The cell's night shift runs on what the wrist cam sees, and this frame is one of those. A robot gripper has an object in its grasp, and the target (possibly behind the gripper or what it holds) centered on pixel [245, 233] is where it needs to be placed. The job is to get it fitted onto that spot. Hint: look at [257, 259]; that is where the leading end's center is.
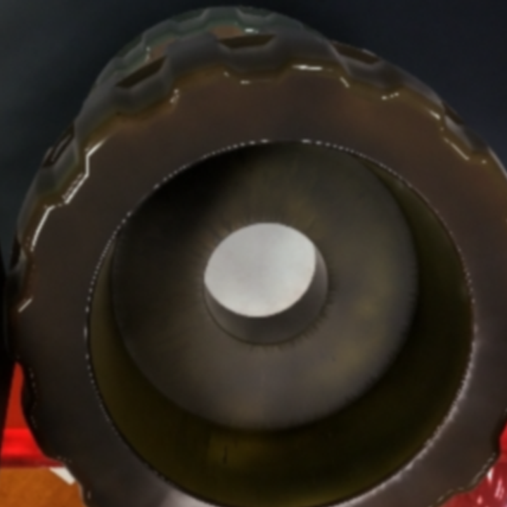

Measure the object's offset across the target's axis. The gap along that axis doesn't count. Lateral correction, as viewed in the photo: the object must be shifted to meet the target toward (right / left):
Left
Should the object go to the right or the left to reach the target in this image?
The left
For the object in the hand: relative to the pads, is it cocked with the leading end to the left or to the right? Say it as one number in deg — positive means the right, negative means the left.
-3
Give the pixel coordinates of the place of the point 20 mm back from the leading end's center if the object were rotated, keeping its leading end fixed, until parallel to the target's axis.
[270, 301]
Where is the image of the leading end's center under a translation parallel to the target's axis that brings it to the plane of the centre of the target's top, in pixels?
[253, 245]
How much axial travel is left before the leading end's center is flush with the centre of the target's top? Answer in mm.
Unclear from nearly end-on: about 4 to 21 mm. A side view would help.
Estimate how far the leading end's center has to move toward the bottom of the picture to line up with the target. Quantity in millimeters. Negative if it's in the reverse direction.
-2
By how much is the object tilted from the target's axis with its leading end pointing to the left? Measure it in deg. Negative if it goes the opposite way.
0
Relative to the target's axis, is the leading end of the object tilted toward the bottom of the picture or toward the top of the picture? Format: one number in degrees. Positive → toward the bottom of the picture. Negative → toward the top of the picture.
0
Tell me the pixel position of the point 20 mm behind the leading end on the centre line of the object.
[271, 301]
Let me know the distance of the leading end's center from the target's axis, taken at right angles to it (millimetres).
2
